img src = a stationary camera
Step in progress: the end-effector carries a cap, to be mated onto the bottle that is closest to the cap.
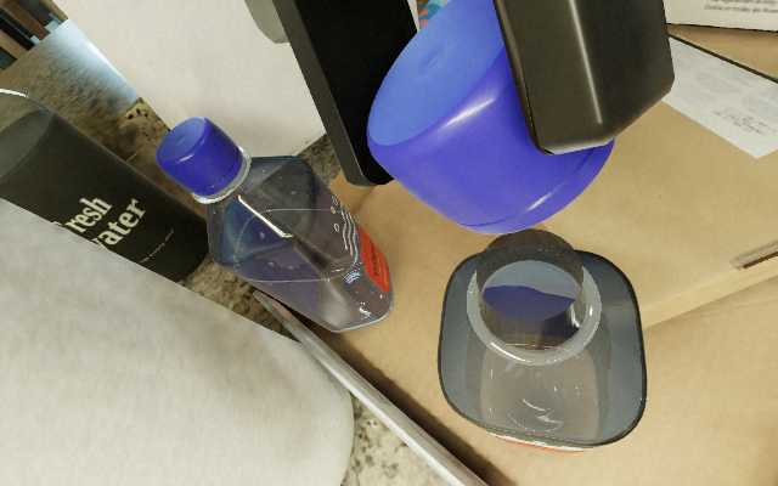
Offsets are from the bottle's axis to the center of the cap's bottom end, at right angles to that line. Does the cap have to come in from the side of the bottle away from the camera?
Yes

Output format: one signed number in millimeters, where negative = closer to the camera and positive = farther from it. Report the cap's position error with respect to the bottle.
5.9

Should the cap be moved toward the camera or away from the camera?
toward the camera

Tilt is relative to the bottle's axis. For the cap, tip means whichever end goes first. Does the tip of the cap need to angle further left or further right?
Further left

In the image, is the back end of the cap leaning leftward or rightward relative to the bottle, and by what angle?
Leftward, 27°

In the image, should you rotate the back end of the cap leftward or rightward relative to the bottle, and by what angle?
Rightward, 27°

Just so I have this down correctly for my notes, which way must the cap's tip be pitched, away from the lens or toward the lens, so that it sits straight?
Away

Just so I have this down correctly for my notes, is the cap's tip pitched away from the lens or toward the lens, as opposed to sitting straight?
Toward

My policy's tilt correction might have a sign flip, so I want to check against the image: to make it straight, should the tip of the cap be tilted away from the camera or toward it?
The tip should be tilted away from the camera.
